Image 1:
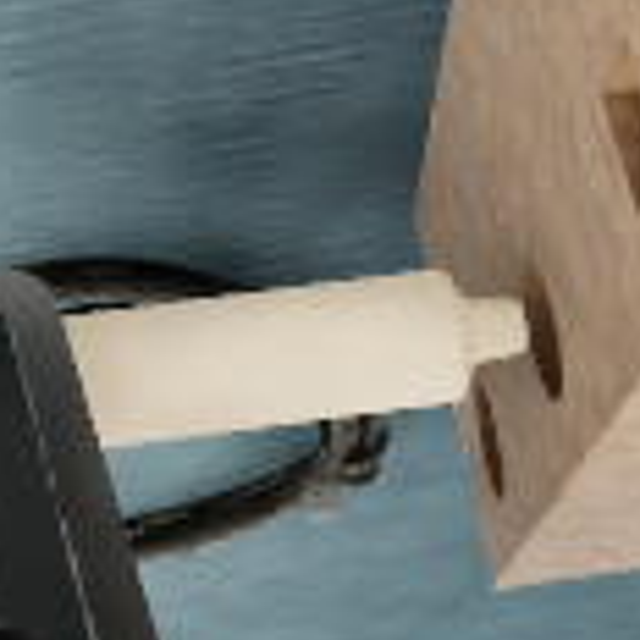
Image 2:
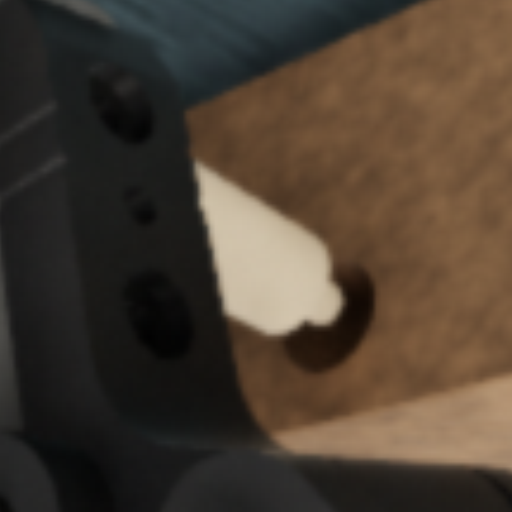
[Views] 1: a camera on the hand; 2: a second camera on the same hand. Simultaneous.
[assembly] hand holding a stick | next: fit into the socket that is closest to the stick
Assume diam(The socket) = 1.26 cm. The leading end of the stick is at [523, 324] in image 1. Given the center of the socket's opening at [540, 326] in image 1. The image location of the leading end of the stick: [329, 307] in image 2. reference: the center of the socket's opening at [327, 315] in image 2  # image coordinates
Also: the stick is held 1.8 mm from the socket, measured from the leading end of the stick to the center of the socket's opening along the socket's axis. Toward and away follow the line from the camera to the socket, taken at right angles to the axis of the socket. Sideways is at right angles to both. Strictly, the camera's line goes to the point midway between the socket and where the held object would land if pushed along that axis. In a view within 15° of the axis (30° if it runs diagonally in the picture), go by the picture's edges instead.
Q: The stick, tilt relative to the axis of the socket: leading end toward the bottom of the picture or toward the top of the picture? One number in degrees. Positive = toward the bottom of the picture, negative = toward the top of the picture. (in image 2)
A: 1
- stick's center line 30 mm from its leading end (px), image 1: [186, 367]
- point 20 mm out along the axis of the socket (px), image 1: [319, 357]
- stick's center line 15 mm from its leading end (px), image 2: [232, 251]
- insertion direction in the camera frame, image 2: [0.71, 0.49, 0.51]
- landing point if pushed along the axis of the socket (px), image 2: [340, 313]
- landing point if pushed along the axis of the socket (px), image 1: [543, 322]
